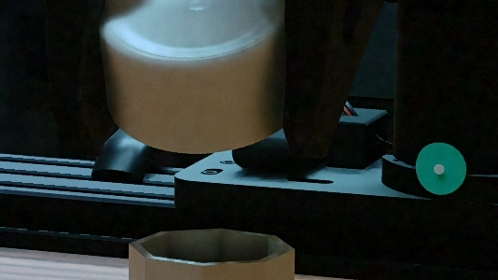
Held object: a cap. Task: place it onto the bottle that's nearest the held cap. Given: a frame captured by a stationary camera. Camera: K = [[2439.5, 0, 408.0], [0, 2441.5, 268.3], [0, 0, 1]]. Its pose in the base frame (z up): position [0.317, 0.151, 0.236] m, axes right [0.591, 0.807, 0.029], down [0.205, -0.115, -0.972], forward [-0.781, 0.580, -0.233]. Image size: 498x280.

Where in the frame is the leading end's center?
(208, 92)

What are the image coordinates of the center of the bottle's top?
(211, 246)

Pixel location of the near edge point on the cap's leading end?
(213, 154)

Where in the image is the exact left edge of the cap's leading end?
(107, 98)

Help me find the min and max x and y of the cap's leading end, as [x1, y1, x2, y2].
[107, 33, 308, 154]

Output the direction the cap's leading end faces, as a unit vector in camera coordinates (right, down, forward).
[0.04, 0.75, 0.66]

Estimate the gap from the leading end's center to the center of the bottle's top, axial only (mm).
22.2

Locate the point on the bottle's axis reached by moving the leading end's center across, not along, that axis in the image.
(213, 97)

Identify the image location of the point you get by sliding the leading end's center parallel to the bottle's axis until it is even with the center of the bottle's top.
(206, 238)

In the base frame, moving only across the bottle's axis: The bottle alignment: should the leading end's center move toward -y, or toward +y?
-y

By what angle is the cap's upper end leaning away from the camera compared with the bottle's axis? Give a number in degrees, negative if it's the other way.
-27

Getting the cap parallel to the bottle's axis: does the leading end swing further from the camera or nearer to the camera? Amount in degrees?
27° nearer

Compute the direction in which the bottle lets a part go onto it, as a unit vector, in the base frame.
[0.00, 0.00, -1.00]

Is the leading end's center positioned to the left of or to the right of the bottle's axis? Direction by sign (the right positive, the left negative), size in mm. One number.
-0.7

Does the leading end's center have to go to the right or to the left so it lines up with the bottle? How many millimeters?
0.7 mm right

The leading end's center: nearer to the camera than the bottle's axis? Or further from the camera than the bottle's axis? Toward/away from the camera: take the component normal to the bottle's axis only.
further

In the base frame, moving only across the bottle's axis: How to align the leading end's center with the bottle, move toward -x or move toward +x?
+x

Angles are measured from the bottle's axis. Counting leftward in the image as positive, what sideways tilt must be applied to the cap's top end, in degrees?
-6°

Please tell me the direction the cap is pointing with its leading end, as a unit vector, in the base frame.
[-0.33, 0.33, -0.88]
